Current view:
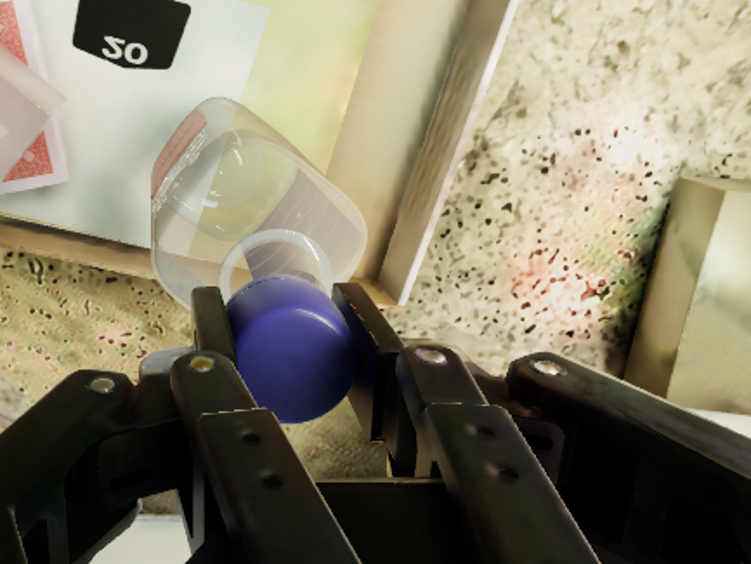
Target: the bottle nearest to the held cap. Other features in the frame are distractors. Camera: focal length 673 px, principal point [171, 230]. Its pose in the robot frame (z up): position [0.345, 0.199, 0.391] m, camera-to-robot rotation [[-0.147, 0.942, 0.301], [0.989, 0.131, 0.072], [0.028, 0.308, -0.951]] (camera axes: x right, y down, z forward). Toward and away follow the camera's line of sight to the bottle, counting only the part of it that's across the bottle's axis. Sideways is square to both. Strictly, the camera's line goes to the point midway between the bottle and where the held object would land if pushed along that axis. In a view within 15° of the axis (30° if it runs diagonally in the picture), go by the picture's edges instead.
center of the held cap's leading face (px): [276, 328]
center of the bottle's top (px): [287, 310]
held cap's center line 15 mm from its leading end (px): [287, 355]
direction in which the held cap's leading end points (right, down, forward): [-0.01, -0.27, 0.96]
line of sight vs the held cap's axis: 26 degrees
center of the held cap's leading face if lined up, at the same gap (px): [296, 329]
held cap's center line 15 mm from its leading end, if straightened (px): [288, 357]
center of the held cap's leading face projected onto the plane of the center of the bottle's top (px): [269, 309]
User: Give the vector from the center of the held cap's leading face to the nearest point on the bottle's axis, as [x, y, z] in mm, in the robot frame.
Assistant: [-0.4, 4.9, 0.0]
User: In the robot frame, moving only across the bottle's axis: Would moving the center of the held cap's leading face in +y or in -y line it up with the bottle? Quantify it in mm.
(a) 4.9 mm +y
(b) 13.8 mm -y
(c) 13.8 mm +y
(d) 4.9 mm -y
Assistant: a
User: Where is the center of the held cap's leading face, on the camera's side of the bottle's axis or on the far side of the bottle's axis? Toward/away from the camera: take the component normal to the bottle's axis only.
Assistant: camera's side
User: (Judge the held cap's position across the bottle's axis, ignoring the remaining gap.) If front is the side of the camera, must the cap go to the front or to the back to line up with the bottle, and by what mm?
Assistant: To the back, 2.3 mm.
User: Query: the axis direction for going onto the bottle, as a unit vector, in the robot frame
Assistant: [0.00, 0.00, -1.00]
